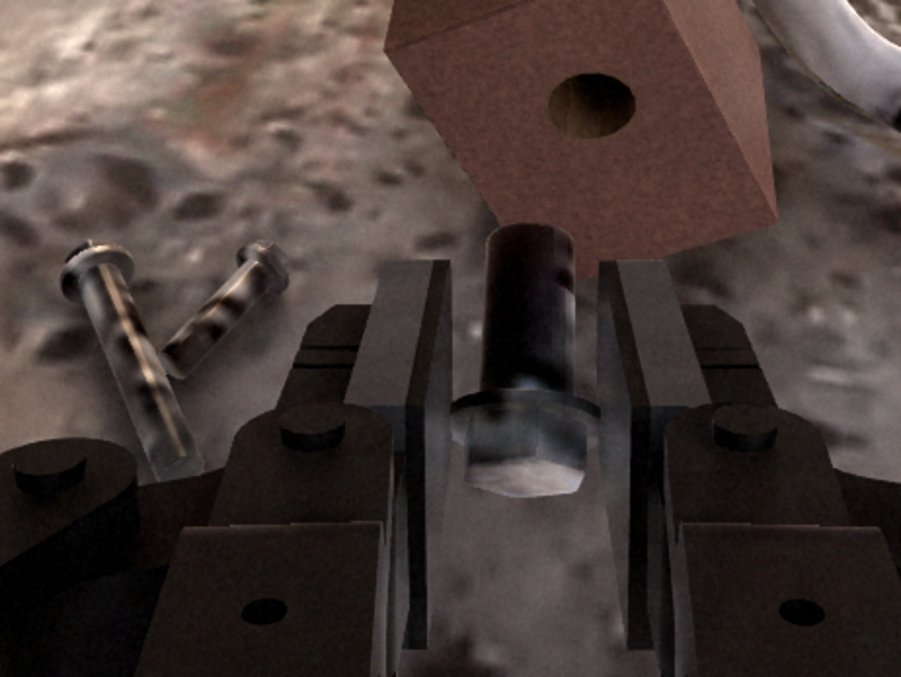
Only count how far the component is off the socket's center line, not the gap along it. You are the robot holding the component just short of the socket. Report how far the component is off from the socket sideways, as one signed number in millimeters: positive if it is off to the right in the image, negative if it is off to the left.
-6 mm
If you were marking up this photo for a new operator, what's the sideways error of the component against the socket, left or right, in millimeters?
Left, 6 mm
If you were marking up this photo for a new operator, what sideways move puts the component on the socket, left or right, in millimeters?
Right, 6 mm
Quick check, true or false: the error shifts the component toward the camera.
True
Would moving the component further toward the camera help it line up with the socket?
No
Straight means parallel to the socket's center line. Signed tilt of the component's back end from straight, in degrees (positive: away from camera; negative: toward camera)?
+17°
